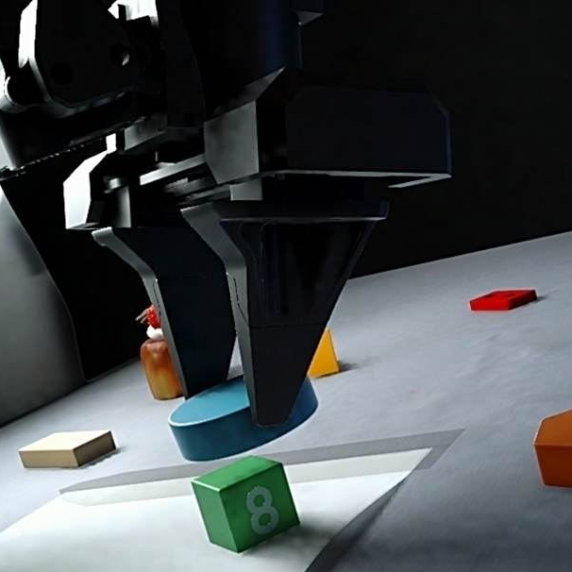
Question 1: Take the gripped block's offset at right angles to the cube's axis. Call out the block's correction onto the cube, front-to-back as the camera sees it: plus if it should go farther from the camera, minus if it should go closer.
+13 mm

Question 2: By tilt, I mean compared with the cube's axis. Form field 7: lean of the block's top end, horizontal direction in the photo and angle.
Left, 4.5°

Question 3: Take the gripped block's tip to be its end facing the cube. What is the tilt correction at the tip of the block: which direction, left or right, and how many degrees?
Left, 4.5°

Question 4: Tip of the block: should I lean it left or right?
Left.

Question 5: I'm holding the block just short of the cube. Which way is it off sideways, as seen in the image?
Right.

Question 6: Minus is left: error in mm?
10 mm

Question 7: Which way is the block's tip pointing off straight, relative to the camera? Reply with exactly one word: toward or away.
away

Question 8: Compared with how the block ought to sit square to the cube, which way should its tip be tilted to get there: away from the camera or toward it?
Toward it
